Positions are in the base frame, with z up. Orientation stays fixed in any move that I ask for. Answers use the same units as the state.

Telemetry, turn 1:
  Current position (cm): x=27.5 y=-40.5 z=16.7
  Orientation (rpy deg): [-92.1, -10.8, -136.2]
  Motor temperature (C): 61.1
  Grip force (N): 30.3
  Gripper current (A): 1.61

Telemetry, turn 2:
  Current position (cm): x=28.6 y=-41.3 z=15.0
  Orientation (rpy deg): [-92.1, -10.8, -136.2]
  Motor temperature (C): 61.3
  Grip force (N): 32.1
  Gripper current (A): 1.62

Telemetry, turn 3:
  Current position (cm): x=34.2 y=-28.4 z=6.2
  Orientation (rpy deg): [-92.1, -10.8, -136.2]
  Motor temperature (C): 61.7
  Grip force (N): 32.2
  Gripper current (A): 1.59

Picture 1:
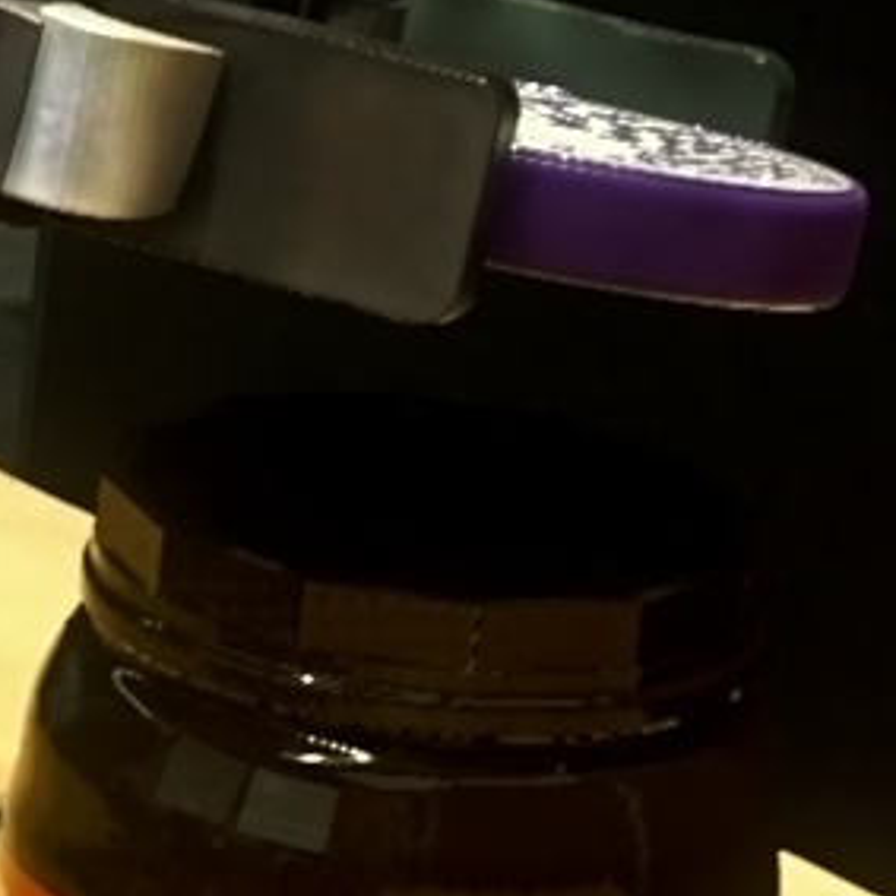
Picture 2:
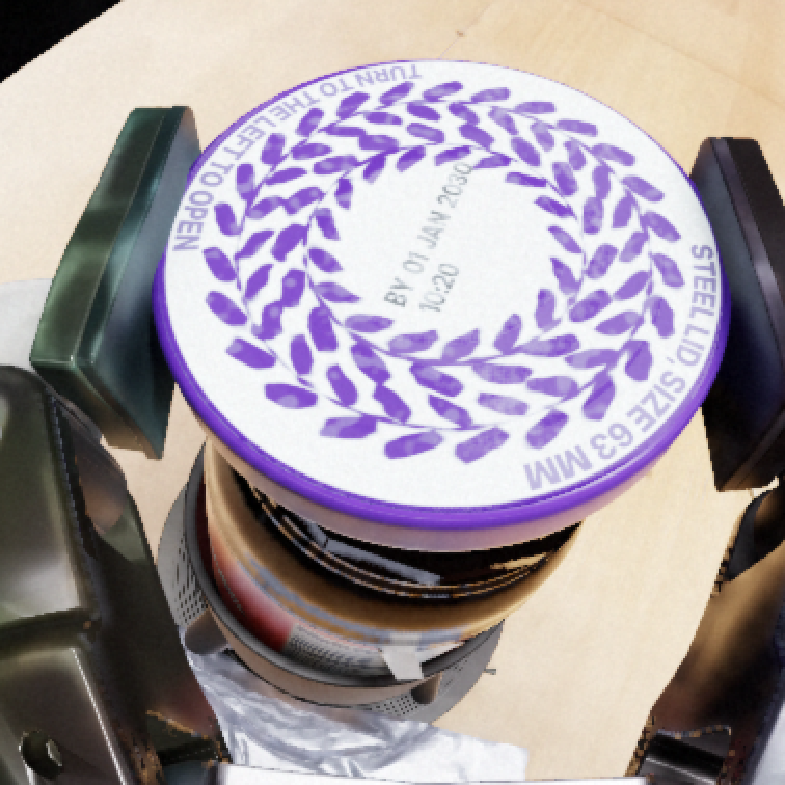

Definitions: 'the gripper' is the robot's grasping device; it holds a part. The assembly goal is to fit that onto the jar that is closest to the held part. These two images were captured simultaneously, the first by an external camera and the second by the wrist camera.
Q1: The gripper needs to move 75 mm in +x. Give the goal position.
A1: x=41.7 y=-28.4 z=6.2

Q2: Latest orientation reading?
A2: [-92.1, -10.8, -136.2]
